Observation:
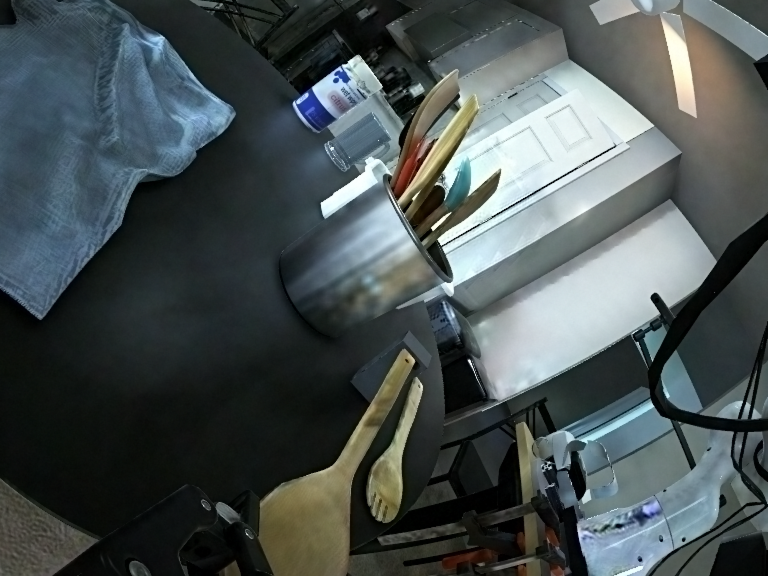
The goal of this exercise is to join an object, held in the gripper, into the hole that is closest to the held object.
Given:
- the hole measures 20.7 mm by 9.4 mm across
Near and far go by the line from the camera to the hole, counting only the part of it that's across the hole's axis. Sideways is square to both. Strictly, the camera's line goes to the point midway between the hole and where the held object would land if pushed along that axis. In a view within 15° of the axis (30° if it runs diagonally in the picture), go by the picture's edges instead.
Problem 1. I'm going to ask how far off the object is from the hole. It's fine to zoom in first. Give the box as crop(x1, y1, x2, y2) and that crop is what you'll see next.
crop(360, 310, 460, 410)
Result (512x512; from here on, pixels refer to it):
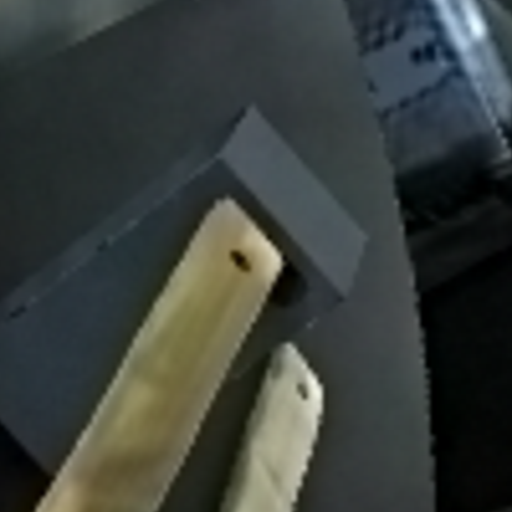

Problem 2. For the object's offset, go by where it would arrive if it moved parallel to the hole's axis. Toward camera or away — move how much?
11 mm away from the camera.

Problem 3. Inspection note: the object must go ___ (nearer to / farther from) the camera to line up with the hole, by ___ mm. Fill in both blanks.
Farther from, 11 mm

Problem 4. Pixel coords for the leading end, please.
[246, 234]

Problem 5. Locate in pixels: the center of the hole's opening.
[268, 268]

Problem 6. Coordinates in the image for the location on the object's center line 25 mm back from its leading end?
[222, 280]

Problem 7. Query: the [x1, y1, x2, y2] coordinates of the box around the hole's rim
[229, 227, 308, 307]

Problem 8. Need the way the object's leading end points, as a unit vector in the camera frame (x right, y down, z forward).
[0.25, -0.18, 0.95]

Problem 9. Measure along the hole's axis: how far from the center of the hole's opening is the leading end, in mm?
Hard to tell from this far: probably 6 to 47 mm. A closer look would settle it.
